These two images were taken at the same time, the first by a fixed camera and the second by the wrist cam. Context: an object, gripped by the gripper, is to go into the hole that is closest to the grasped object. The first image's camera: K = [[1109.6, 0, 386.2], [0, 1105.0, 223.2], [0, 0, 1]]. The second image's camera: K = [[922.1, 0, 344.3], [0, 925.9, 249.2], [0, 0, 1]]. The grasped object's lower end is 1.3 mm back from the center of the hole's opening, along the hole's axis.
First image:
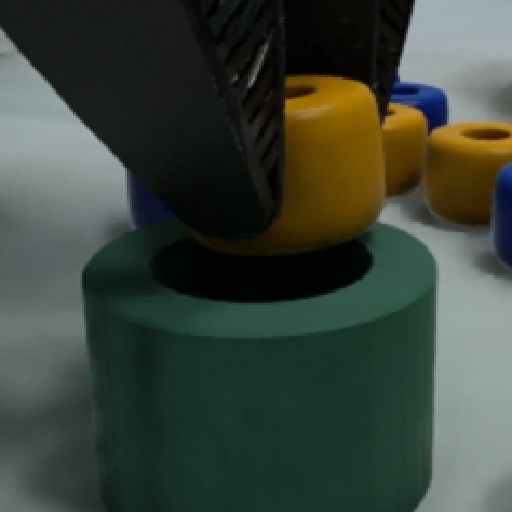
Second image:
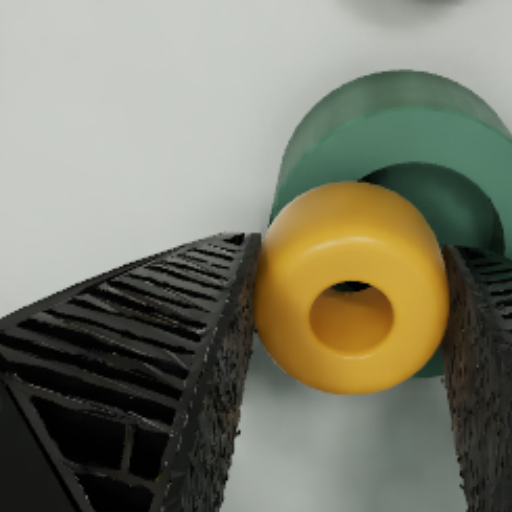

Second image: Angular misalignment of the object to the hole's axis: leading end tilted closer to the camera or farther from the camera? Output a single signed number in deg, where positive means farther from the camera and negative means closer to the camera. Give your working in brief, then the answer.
If it were straight, the object would be seen about 22° from end-on
It's seen about 26° from end-on
Its tail end leans 26 - 22 = 4° farther from the camera, so its leading end points closer to the camera
=> -4

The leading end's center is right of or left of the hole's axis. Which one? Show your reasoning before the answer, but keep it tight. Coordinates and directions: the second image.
Leading end at (349, 258), hole at (412, 251)
Gap along the axis ≈ 1.3 mm
Pushed straight in, it lands at (349, 255)
Its miss has a component of 63.2 px left
Scale that way ≈ 6.37 px/mm
Offset = 63.2 / 6.37 = 9.9 mm
=> Left
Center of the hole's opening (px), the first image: (262, 260)
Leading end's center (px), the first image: (287, 227)
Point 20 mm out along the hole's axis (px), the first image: (258, 111)
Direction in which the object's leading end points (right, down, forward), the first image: [0.07, 0.95, 0.30]
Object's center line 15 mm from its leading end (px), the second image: (351, 305)
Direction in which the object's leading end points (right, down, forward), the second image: [-0.01, -0.44, 0.90]
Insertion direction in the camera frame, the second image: [-0.01, -0.36, 0.93]
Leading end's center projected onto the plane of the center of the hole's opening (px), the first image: (287, 236)

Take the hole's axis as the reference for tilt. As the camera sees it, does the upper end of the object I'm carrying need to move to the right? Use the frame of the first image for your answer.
Yes

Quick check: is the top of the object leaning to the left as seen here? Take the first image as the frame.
Yes.

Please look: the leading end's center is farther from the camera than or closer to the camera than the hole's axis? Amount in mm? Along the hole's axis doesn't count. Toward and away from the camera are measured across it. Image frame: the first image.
Farther, 9.4 mm

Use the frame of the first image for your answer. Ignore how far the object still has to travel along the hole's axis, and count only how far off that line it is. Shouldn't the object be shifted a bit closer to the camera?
Yes
